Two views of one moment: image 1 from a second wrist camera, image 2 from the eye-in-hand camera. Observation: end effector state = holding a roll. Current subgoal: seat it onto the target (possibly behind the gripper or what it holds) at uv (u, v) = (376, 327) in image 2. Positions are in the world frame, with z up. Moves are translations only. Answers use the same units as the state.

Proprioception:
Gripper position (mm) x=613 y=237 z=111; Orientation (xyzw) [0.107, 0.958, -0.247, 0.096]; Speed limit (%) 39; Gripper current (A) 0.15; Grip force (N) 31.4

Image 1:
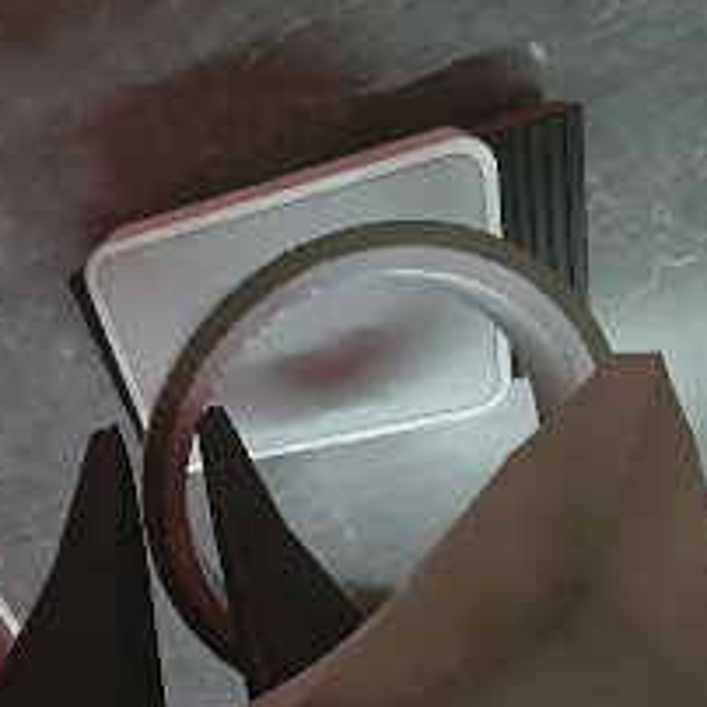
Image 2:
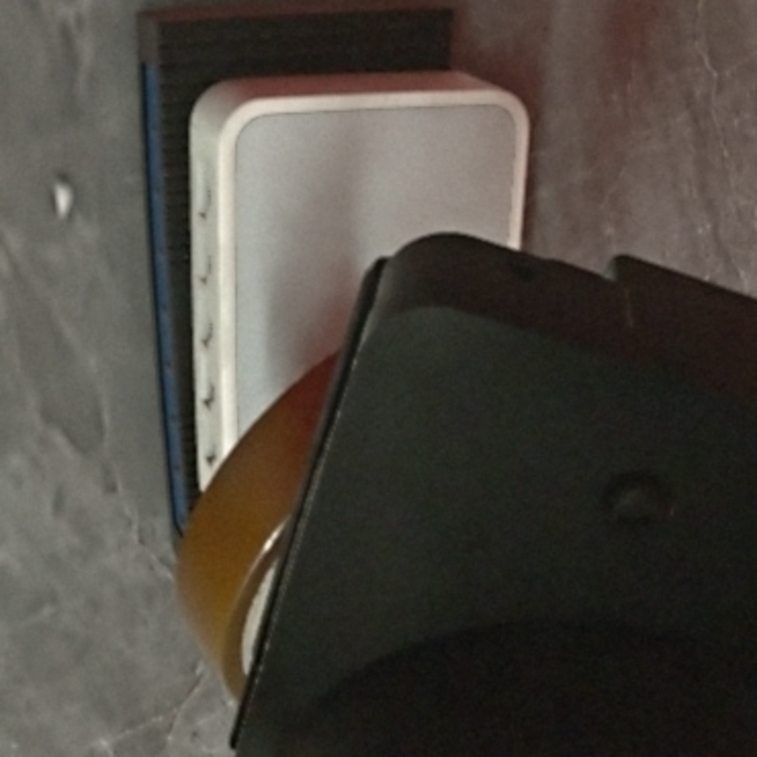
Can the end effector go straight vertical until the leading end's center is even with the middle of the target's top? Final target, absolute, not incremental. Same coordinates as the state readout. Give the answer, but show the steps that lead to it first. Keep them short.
Now at x=613 y=237 z=111
Move by x=0 y=0 z=-48
x: 613 + 0 = 613
y: 237 + 0 = 237
z: 111 - 48 = 63
Final answer: x=613 y=237 z=63
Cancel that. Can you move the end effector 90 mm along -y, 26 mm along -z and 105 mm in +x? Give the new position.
x=718 y=147 z=85
